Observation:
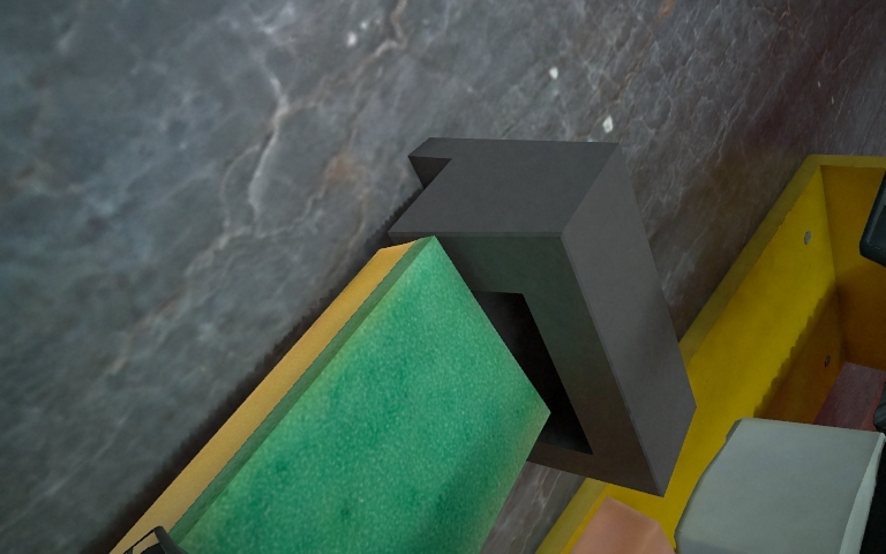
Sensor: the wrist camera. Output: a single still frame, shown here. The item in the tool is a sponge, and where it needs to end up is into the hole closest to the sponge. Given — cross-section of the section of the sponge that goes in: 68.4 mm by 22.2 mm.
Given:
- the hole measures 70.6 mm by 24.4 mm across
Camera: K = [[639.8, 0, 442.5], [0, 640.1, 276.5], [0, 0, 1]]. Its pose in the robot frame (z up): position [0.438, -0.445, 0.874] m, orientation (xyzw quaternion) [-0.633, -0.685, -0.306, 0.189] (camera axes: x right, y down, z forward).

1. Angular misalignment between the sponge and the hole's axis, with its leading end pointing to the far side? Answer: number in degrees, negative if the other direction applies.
2.0
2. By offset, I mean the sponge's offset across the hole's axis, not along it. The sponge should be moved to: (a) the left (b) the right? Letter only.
b
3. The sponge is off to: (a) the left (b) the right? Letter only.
a
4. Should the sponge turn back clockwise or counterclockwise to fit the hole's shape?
clockwise
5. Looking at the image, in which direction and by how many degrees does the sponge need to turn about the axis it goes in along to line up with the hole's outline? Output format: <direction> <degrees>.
clockwise 9.6
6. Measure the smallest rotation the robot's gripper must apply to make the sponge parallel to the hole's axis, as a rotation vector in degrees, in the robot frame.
[1, 1, 1]
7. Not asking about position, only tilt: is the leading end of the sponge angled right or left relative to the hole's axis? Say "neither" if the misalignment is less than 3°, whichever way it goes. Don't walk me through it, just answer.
neither
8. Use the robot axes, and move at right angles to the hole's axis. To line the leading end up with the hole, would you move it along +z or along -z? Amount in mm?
+z, 10 mm
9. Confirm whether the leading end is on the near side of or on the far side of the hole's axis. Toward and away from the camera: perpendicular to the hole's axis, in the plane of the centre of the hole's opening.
near side
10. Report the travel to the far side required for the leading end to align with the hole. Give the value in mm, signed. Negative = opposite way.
10
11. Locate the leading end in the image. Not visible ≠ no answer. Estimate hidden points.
[469, 332]
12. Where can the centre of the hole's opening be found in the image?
[527, 376]
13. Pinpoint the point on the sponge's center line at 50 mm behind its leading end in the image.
[374, 473]
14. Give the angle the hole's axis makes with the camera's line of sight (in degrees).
59.3°
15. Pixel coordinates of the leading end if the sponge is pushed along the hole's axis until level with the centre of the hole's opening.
[474, 323]
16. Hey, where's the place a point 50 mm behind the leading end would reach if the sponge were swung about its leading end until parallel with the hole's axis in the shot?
[372, 474]
